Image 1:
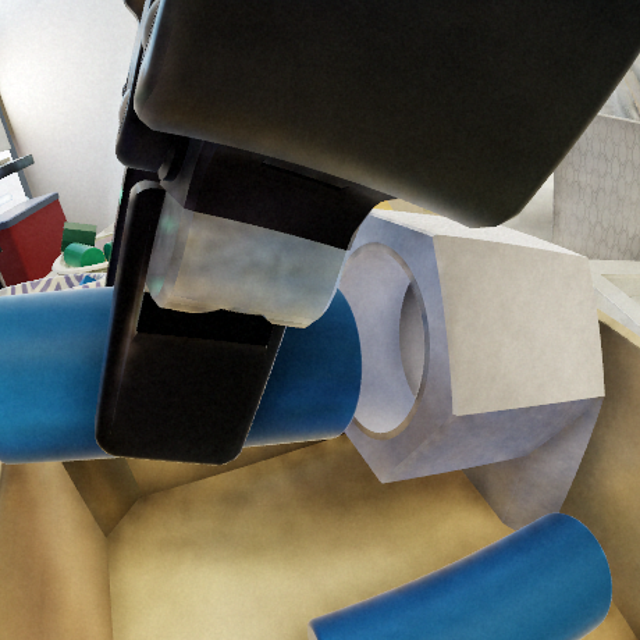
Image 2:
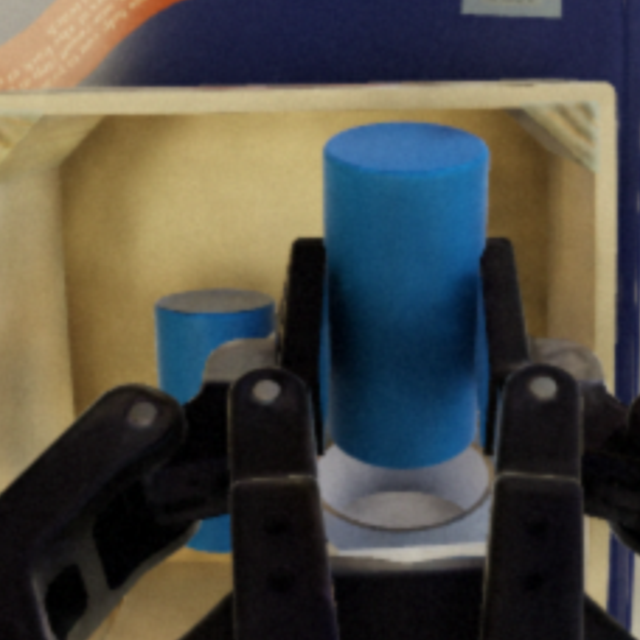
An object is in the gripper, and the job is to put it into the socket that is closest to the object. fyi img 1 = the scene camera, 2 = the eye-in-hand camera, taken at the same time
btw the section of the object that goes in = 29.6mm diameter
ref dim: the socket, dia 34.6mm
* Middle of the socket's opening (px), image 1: (371, 341)
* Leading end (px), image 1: (327, 359)
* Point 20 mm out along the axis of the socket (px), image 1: (273, 345)
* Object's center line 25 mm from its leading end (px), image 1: (196, 367)
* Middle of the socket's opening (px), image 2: (401, 473)
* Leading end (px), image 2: (402, 429)
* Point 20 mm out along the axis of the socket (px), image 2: (401, 391)
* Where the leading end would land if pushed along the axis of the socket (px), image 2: (402, 463)
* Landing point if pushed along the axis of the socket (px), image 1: (367, 357)
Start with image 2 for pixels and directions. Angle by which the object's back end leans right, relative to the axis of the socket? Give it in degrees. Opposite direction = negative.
0.6
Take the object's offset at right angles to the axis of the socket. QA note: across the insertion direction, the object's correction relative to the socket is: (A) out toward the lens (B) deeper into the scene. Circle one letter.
A
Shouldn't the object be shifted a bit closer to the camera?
Yes
